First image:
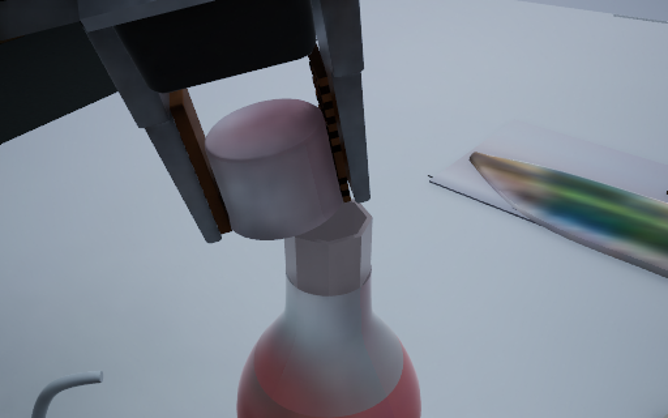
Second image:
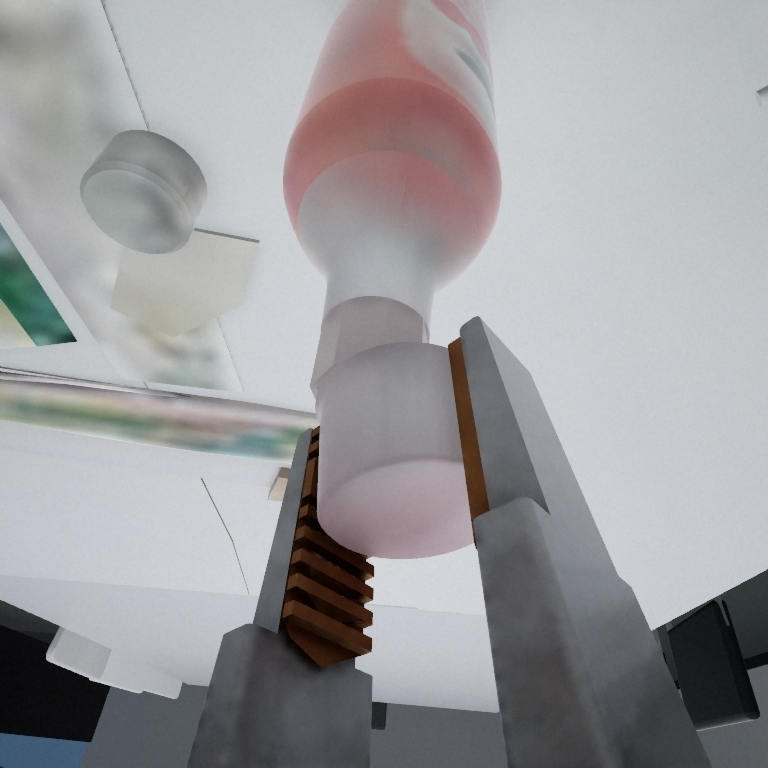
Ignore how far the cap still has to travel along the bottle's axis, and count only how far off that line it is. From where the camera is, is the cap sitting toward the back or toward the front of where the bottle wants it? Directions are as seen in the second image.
front
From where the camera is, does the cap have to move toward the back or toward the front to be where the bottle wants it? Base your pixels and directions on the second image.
back
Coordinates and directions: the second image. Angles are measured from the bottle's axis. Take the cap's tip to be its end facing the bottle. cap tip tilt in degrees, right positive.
-7
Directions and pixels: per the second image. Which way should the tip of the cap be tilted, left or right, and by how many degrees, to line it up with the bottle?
Right, 7 degrees
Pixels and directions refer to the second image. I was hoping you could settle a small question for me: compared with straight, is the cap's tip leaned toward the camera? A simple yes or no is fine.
No
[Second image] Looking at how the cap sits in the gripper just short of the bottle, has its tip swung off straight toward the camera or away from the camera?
Its tip has swung 8° away from the camera.
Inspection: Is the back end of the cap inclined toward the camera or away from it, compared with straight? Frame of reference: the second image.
The back end is inclined 8° toward the camera.
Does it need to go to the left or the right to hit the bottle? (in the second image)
left
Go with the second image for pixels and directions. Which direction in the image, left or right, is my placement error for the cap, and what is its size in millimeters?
Right, 6.8 mm
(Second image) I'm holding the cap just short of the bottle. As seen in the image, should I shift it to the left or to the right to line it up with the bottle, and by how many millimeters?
To the left, 6.8 mm
